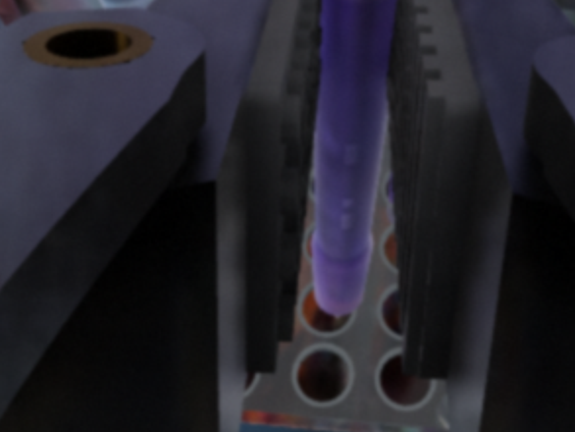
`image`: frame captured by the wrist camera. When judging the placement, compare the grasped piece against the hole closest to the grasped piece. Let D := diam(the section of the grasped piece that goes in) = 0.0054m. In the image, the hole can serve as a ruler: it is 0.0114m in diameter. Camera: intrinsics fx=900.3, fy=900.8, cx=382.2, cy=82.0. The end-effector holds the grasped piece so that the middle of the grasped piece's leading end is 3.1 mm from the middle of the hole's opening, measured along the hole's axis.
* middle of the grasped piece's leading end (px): (337, 314)
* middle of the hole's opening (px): (327, 306)
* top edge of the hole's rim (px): (328, 281)
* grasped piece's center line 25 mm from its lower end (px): (339, 277)
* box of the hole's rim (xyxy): [301, 281, 352, 332]
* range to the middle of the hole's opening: 21.2 cm
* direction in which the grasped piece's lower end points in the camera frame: [-0.06, 0.52, 0.85]
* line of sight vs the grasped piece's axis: 16.7°
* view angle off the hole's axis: 14.9°
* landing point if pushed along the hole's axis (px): (337, 317)
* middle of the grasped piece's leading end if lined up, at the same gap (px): (327, 303)
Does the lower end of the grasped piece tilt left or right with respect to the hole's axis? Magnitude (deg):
left, 0.2°
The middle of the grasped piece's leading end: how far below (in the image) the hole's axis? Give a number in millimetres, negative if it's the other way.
2.5
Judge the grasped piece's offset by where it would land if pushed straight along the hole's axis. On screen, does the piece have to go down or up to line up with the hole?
Up
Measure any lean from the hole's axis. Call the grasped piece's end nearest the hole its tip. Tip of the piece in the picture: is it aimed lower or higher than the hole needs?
lower
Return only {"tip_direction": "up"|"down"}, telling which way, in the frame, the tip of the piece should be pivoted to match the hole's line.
{"tip_direction": "up"}
